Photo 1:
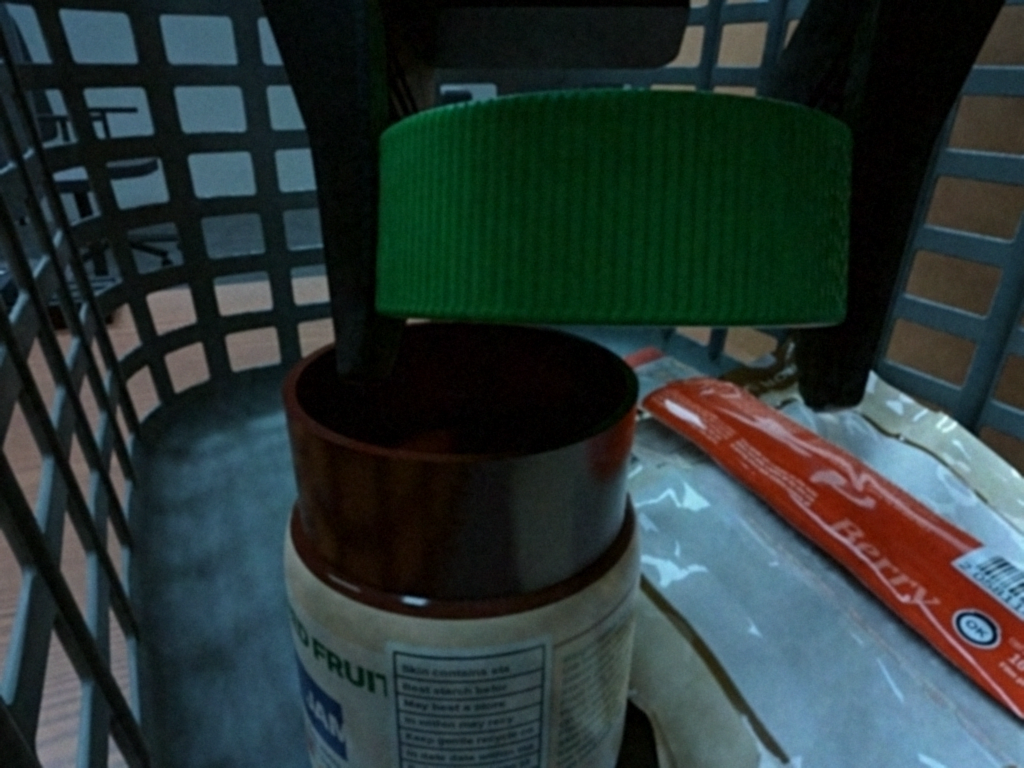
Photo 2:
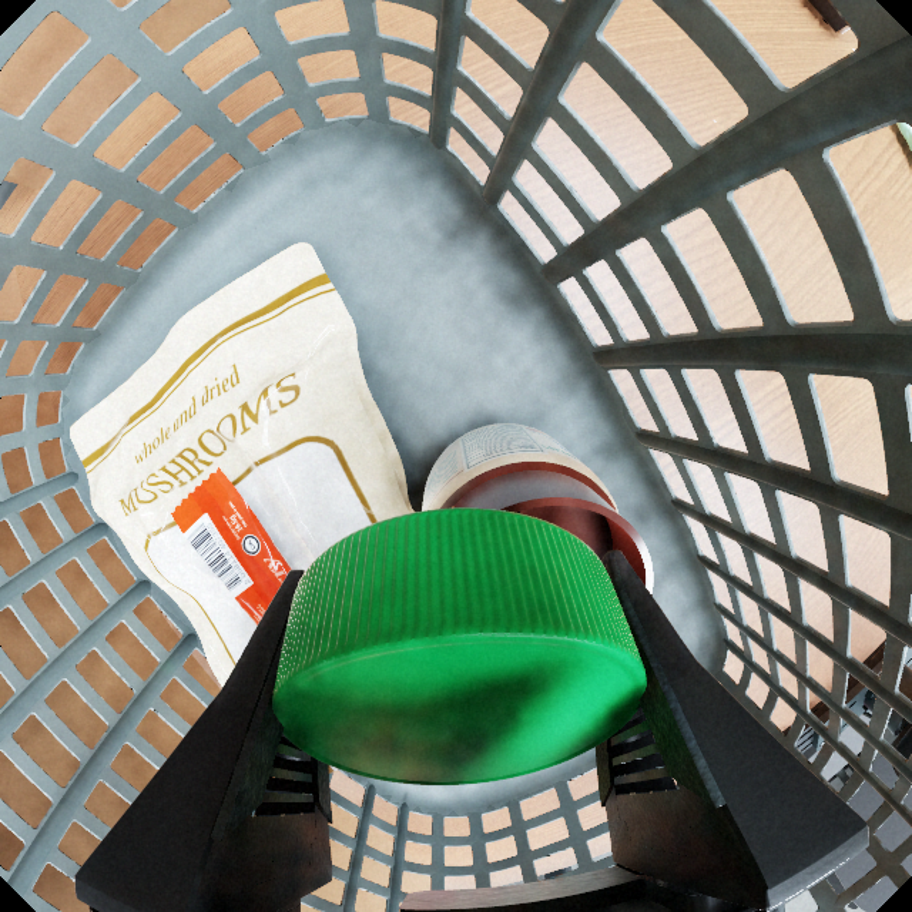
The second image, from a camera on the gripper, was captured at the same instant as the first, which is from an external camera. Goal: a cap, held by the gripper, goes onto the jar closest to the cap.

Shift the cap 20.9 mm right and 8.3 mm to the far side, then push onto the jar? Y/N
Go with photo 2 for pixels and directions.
No. Tilt the cap's rear end 16.7° to the near side, pivoting on its leading end. Then make that move, and push it straight on.
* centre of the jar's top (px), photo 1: (463, 372)
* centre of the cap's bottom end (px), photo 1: (600, 316)
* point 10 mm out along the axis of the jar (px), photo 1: (462, 316)
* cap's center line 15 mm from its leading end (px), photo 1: (603, 215)
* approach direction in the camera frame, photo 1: [-0.01, 0.91, 0.41]
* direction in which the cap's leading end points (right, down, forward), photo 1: [-0.01, 0.99, 0.13]
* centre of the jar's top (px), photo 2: (544, 609)
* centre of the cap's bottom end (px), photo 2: (454, 632)
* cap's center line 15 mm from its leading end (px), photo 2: (459, 694)
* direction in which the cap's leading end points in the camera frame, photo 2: [-0.06, -0.50, 0.86]
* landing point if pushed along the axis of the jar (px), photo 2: (452, 601)
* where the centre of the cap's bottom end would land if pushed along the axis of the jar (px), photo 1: (596, 389)

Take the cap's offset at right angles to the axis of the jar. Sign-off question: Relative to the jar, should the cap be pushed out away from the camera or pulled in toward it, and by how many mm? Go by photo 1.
Out away from the camera, 5.7 mm

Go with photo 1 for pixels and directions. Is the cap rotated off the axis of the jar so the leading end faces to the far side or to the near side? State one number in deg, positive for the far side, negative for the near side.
-16.8

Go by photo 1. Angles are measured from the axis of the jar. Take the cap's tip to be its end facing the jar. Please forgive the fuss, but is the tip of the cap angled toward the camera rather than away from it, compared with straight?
Yes
